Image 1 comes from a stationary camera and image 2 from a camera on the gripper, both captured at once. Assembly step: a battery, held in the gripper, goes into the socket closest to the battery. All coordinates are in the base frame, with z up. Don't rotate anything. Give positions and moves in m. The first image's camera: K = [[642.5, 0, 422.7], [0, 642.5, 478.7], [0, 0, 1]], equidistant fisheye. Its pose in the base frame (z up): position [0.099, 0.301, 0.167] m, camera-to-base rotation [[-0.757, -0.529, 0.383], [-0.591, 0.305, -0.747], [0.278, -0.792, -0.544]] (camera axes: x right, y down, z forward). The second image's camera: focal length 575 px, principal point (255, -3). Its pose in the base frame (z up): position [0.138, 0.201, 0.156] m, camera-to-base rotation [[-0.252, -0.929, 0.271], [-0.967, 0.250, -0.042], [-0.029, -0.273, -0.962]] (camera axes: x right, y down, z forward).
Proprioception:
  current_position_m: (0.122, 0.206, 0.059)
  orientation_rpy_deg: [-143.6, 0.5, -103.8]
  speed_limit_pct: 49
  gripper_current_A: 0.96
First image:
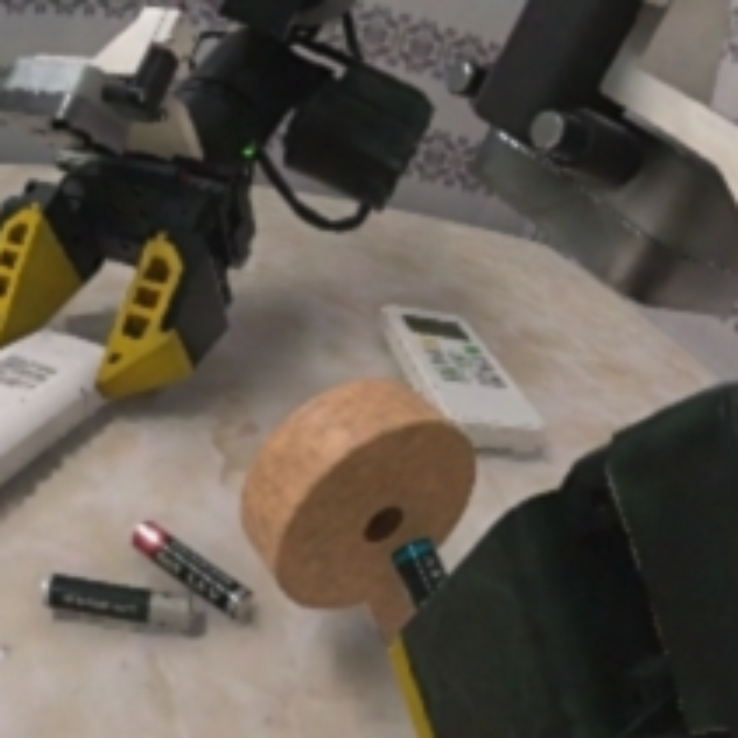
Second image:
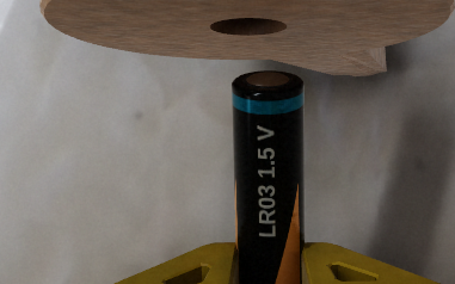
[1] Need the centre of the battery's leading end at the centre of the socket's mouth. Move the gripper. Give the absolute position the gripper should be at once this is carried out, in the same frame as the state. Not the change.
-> (0.129, 0.207, 0.060)
